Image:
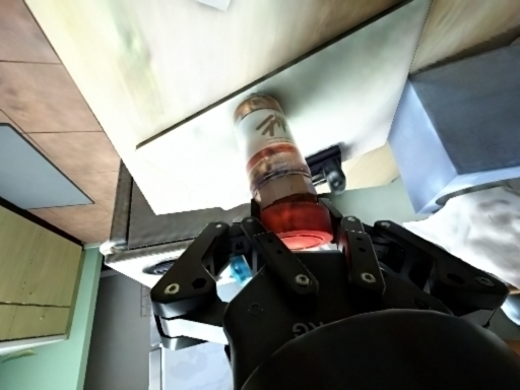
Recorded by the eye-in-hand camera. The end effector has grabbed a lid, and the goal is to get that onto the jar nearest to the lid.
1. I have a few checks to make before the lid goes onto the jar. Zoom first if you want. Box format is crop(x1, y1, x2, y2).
crop(220, 170, 330, 280)
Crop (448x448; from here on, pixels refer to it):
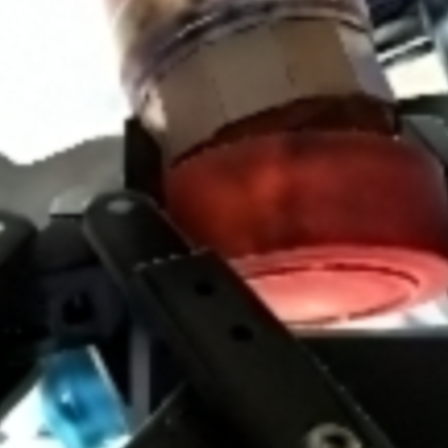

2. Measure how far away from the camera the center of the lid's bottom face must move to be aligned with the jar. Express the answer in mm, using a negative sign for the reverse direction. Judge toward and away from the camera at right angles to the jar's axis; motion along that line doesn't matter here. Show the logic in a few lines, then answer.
Leading end at (293, 194), jar at (282, 160)
Gap along the axis ≈ 6.9 mm
Pushed straight on, it lands at (282, 162)
Its miss has a component of 2.4 px away from the camera
Scale that way ≈ 1.96 px/mm
Offset = 2.4 / 1.96 = 1.2 mm
Final answer: -1.2

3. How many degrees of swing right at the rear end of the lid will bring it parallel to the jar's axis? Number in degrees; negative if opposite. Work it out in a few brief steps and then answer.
Leading end at (293, 194)
20 mm back along its center line: (306, 296)
If it were straight, that would be at (329, 293)
The difference has a component of 22.9 px left
At about 5.6 px/mm, that's 22.9 / 5.6 = 4.1 mm
Its rear end leans asin(4.1 / 20) = 12° that way, so its leading end points right
Final answer: 12
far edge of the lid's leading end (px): (309, 238)
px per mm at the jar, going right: 5.2
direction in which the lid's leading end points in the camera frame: [-0.03, -0.87, 0.48]
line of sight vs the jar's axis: 67°
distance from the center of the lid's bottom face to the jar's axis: 1.3 mm
